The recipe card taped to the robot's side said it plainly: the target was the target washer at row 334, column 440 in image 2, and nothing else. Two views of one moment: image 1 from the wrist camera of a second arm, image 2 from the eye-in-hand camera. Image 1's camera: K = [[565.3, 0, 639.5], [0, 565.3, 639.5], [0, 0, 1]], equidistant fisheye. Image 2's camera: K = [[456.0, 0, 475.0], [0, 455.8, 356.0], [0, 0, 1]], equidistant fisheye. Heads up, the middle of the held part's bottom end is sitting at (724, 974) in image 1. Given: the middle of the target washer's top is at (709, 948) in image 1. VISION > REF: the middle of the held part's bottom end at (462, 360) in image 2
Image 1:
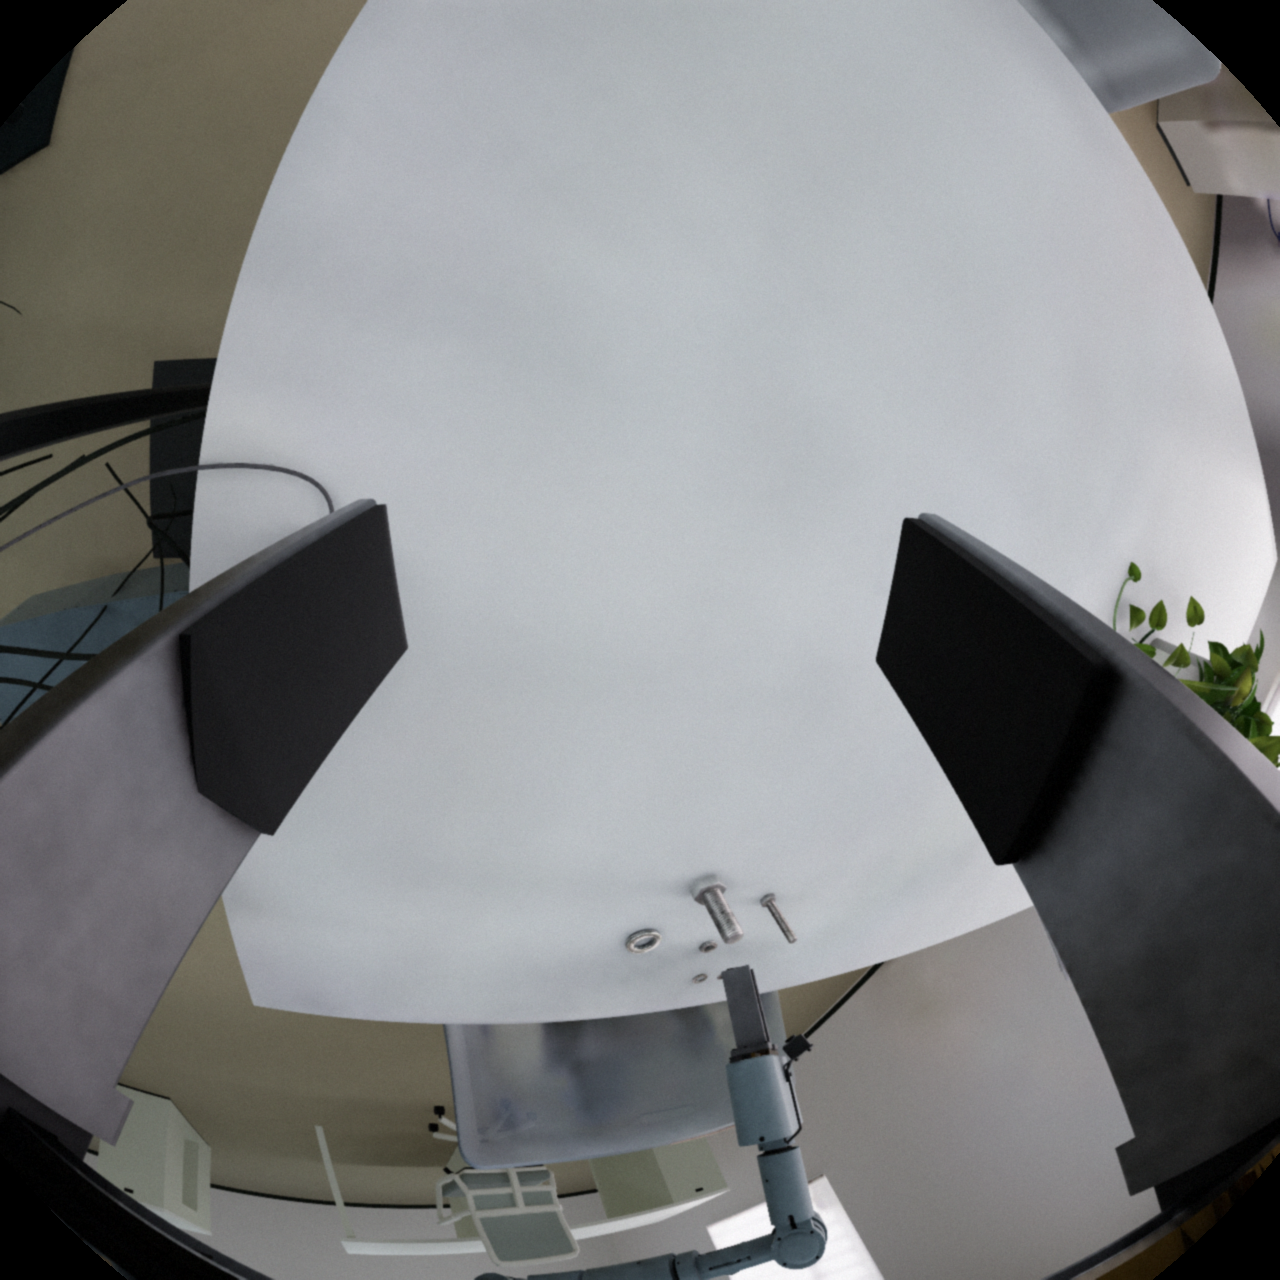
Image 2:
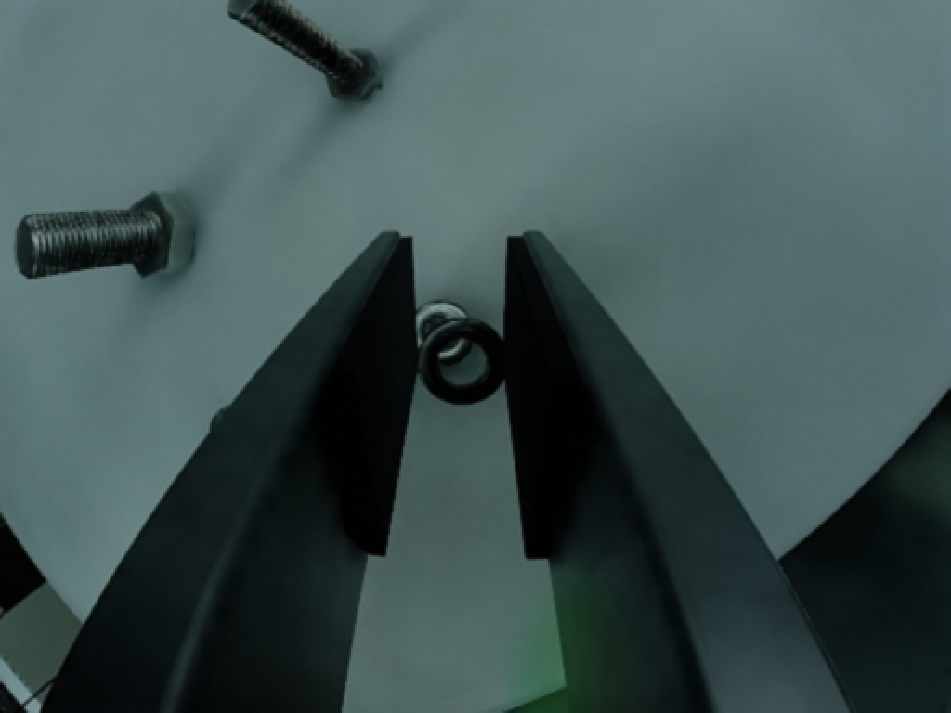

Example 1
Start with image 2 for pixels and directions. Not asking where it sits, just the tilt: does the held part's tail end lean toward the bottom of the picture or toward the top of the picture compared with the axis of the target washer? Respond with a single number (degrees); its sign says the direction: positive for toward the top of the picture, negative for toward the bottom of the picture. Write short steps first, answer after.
Leading end at (462, 360)
10 mm back along its center line: (461, 374)
If it were straight, that would be at (452, 373)
The difference has a component of 0.2 px toward the bottom of the picture
At about 4.87 px/mm, that's 0.2 / 4.87 = 0.0 mm
Its tail end leans asin(0.0 / 10) = 0° that way
Answer: 0

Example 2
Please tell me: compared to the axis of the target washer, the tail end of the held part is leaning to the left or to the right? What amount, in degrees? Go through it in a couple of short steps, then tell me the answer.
Leading end at (462, 360)
10 mm back along its center line: (461, 374)
If it were straight, that would be at (452, 373)
The difference has a component of 8.8 px to the right
At about 4.98 px/mm, that's 8.8 / 4.98 = 1.8 mm
Its tail end leans asin(1.8 / 10) = 10° that way, so its leading end points to the left
Answer: 10° right
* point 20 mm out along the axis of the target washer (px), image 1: (716, 962)
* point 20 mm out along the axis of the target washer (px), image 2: (420, 350)
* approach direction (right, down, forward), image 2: [0.17, -0.25, 0.95]
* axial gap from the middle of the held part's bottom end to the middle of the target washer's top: 31.7 mm
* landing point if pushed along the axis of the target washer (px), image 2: (484, 332)
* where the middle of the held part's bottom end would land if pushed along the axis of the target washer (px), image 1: (713, 951)

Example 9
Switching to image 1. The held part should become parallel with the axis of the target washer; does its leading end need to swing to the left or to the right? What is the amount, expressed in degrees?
1° right

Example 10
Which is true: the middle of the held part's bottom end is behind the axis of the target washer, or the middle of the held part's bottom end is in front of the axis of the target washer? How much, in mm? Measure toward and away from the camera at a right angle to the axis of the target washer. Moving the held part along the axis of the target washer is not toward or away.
12.6 mm behind

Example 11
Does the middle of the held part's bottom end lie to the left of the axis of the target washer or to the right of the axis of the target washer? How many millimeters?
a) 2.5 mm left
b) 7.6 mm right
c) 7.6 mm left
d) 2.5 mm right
d
